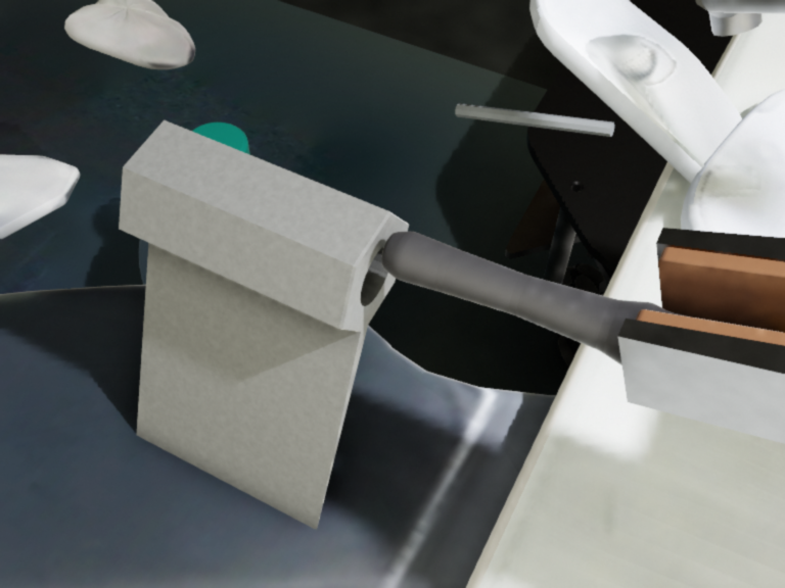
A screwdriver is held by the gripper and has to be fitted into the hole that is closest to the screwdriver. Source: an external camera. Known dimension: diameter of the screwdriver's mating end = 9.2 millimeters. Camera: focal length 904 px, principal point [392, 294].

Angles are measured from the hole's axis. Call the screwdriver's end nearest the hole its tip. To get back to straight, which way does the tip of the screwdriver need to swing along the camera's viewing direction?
Toward the camera
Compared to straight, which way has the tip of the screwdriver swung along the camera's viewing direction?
Away from the camera
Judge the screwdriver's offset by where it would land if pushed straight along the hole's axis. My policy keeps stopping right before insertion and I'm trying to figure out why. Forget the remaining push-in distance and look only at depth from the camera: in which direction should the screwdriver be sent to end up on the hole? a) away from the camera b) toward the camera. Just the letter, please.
a
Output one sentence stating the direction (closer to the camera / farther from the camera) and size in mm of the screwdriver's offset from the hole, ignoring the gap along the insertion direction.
The screwdriver is 7 mm closer to the camera.
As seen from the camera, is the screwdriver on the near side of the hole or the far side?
near
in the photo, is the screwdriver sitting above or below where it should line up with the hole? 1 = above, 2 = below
1
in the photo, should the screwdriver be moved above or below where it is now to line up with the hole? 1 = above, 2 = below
2
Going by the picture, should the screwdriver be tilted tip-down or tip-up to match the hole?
tip-up
